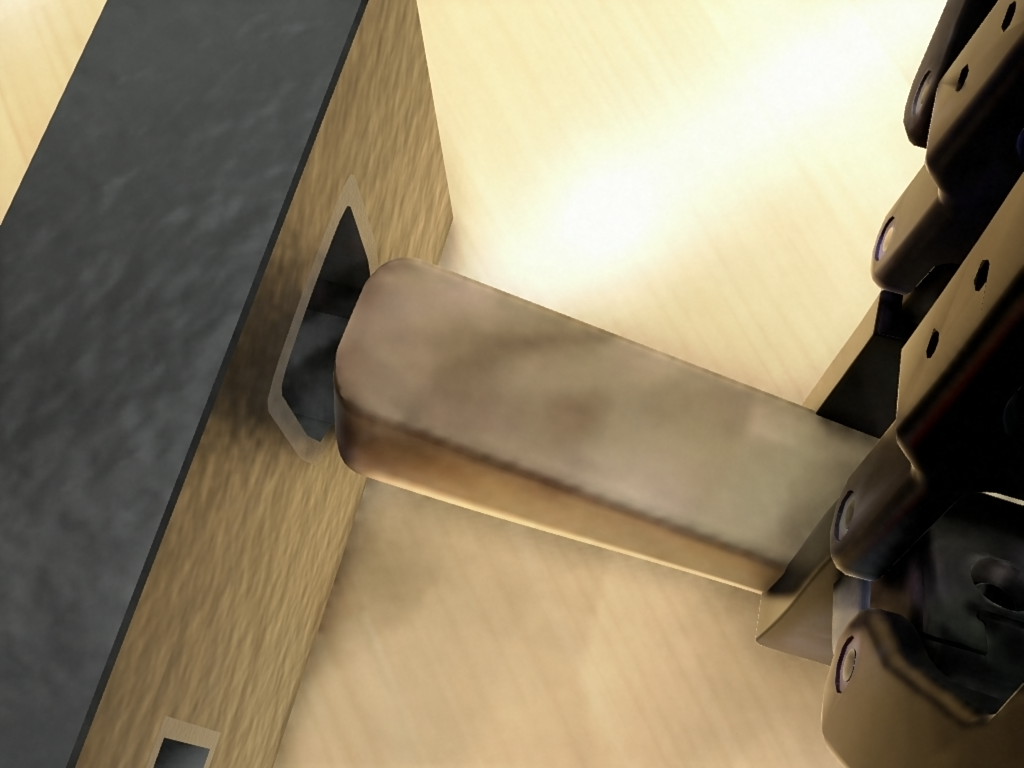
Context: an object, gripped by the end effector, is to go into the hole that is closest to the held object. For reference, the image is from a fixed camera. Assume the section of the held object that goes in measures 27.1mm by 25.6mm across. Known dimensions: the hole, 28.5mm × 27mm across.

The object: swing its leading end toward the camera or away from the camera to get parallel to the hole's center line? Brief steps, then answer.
If it were straight, the object would be seen about 75° from end-on
It's seen about 78° from end-on
Its back end leans 78 - 75 = 3° away from the camera, so its leading end points toward the camera
=> Away
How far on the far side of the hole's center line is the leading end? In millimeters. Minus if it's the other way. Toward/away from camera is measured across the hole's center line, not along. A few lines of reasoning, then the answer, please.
Leading end at (347,362), hole at (333,334)
Gap along the axis ≈ 1.1 mm
Pushed straight in, it lands at (340,360)
Its miss has a component of 13.0 px away from the camera
Scale that way ≈ 1.99 px/mm
Offset = 13.0 / 1.99 = 6.5 mm
=> 6.5
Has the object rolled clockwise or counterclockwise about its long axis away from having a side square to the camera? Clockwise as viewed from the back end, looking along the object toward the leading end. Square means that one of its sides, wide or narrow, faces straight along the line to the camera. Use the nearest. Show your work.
Across its leading end, its midline runs from (323,420) to (369,308)
Square to the camera, that would run from (328,427) to (366,297)
So it's rolled about 28° clockwise
=> Clockwise
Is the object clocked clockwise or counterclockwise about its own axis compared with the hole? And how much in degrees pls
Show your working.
Across its leading end, its midline runs from (323,420) to (369,308)
Matched to the hole, that would run from (324,424) to (369,303)
So it's rolled about 10° clockwise
=> Clockwise, 10°
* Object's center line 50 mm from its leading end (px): (692,461)
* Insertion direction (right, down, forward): [-0.96, -0.24, 0.13]
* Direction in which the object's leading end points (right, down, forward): [-0.96, -0.27, 0.07]
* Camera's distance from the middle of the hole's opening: 16.4 cm
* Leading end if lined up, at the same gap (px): (341,336)
